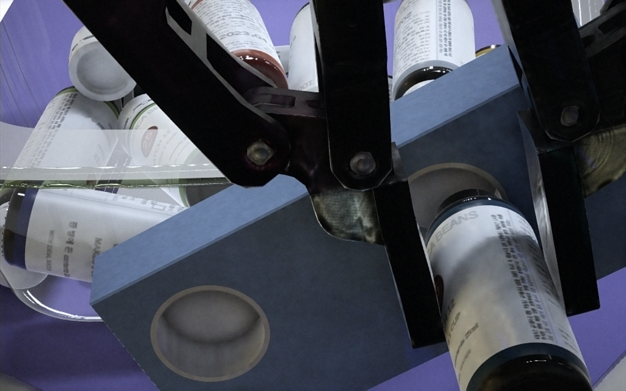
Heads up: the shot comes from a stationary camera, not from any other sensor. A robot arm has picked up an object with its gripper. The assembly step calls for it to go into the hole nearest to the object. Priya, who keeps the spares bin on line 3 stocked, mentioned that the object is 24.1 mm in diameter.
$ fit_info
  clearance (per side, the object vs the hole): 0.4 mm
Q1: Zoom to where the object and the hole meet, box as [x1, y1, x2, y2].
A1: [236, 1, 626, 391]
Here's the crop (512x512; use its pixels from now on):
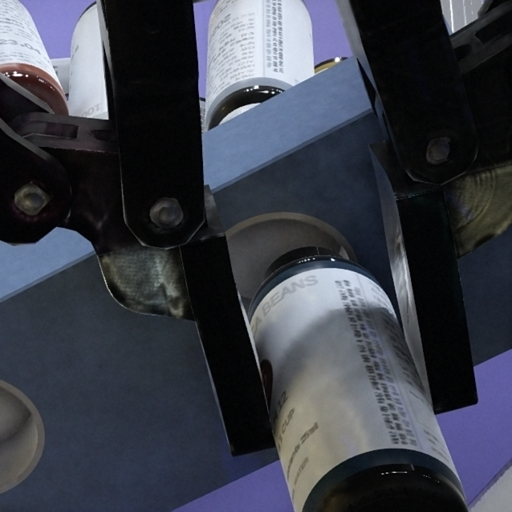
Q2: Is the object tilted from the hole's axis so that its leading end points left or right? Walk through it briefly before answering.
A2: Leading end at [307, 287]
50 mm back along its center line: [364, 462]
If it were straight, that would be at [344, 469]
The difference has a component of 21.5 px right
At about 6.77 px/mm, that's 21.5 / 6.77 = 3.2 mm
Its rear end leans asin(3.2 / 50) = 4° that way, so its leading end points left
Answer: left
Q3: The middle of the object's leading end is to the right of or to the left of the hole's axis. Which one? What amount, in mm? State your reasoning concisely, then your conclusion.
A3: Leading end at [307, 287], hole at [278, 282]
Gap along the axis ≈ 2.8 mm
Pushed straight in, it lands at [305, 278]
Its miss has a component of 27.2 px right
Scale that way ≈ 5.97 px/mm
Offset = 27.2 / 5.97 = 4.6 mm
Answer: 4.6 mm right
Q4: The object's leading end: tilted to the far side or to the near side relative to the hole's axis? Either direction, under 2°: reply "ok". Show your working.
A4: Leading end at [307, 287]
50 mm back along its center line: [364, 462]
If it were straight, that would be at [344, 469]
The difference has a component of 3.3 px to the near side
At about 5.35 px/mm, that's 3.3 / 5.35 = 0.6 mm
Its rear end leans asin(0.6 / 50) = 1° that way, so its leading end points to the far side
Answer: ok
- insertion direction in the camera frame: [-0.03, -0.53, 0.85]
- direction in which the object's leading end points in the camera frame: [-0.09, -0.50, 0.86]
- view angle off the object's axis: 33°
